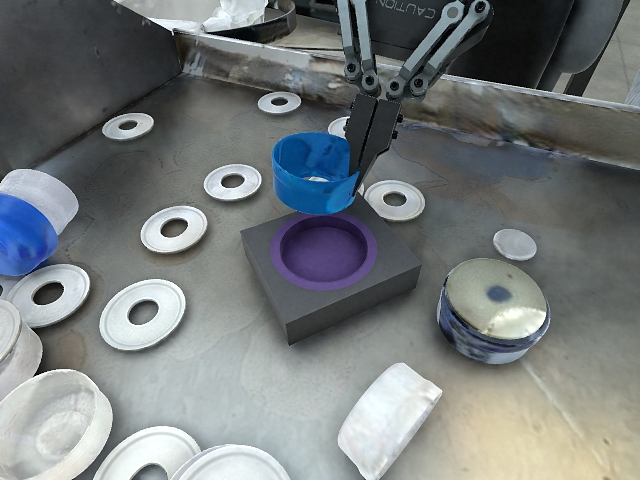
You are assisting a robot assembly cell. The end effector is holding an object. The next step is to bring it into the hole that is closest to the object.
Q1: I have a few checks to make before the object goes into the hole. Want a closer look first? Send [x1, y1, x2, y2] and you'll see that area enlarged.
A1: [230, 120, 450, 340]
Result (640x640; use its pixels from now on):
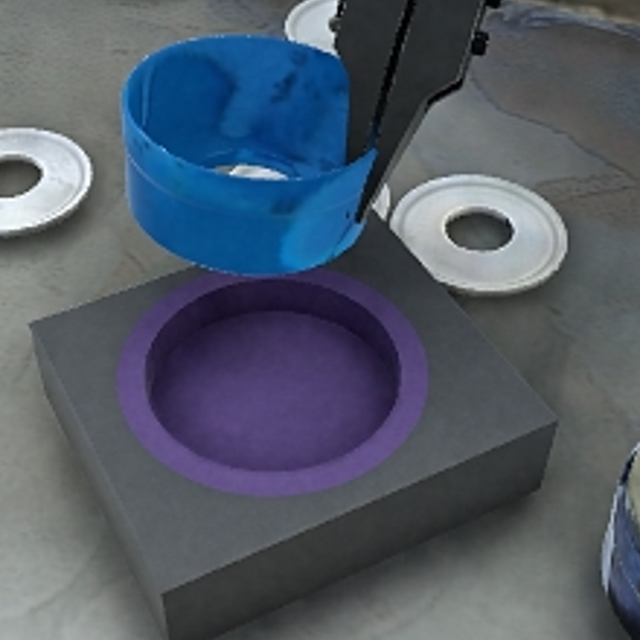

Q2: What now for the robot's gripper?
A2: Swing the object's back end 7 degrees to the left and 3 degrees toward the viewer, pivoting on its lower end. Shift the object 4.8 mm to the right and 28.8 mm toward the viewer. Then guide it straight in.

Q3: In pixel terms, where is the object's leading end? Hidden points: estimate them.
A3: (247, 204)

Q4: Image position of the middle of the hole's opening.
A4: (272, 368)

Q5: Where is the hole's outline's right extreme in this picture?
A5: (400, 364)

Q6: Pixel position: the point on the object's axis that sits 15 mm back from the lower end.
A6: (252, 151)

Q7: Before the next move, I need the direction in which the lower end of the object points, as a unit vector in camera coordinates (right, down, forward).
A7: [-0.09, 0.72, 0.69]

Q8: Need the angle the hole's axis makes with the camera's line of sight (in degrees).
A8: 42

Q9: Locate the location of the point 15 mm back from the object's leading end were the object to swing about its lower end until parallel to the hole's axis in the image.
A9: (245, 153)

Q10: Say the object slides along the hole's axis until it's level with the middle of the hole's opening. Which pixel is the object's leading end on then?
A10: (250, 284)

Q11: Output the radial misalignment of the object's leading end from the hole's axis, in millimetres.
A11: 29.2
